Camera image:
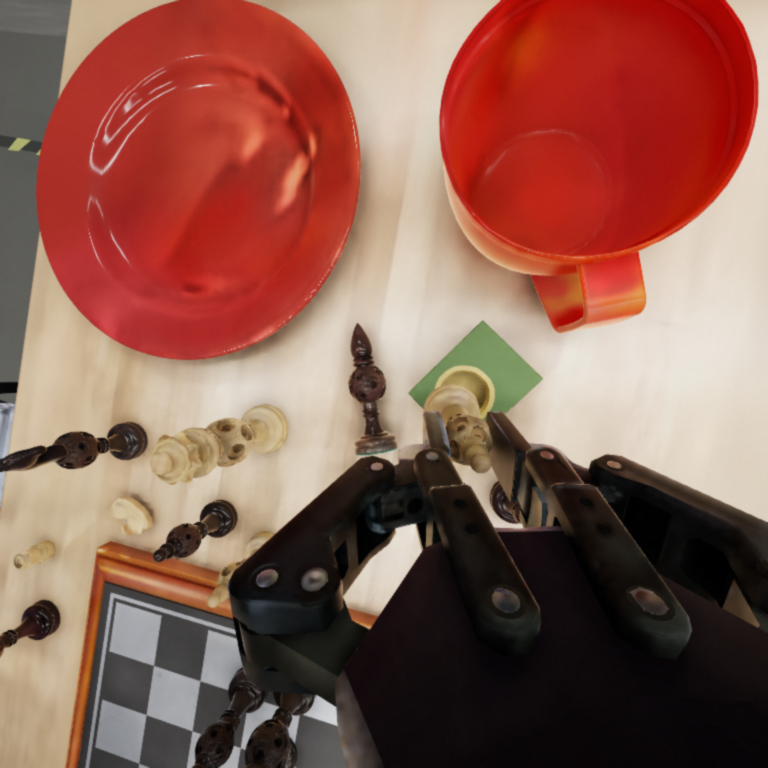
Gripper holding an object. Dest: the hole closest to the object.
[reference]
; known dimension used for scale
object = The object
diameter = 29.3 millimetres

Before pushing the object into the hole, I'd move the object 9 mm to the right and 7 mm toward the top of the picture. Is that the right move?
Not yet. Swing the object's back end 8° to the left and 13° toward the top of the picture, pivoting on its leading end. Then make that move, and slide it straight in.
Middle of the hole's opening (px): (464, 394)
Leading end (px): (450, 409)
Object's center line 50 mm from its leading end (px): (471, 449)
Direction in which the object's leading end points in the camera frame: [0.01, -0.25, 0.97]
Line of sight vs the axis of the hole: 5°
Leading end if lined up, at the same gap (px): (467, 397)
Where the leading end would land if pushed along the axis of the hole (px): (449, 405)
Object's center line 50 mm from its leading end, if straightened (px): (454, 420)
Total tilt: 16°
